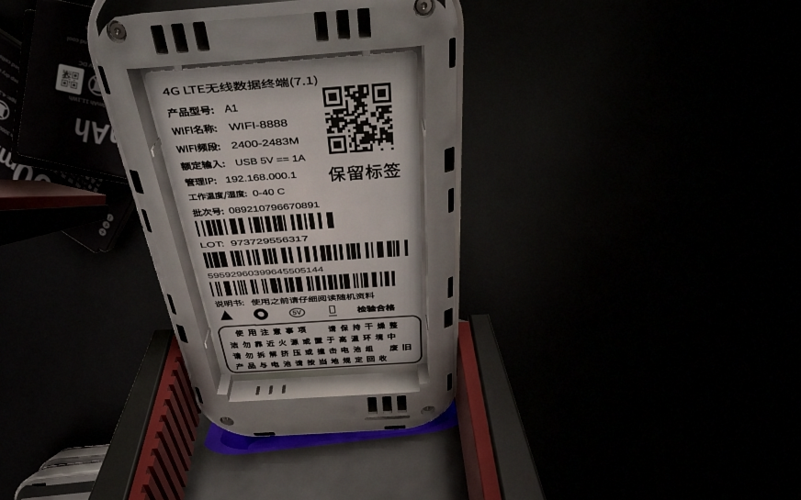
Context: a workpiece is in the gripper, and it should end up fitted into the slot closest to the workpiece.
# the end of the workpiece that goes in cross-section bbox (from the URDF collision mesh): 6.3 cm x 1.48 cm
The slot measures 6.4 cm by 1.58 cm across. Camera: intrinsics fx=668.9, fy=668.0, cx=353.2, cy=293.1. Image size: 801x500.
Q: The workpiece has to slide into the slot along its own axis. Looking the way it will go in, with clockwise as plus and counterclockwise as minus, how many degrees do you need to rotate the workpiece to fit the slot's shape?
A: +3°
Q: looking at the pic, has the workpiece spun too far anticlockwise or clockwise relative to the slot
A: anticlockwise
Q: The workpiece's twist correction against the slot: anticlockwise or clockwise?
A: The twist correction is clockwise.
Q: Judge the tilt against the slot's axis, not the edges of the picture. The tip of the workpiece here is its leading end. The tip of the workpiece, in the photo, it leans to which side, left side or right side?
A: left
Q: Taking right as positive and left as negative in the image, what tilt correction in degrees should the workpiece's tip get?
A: 11°
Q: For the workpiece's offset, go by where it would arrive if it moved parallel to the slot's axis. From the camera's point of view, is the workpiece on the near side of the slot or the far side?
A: The near side.
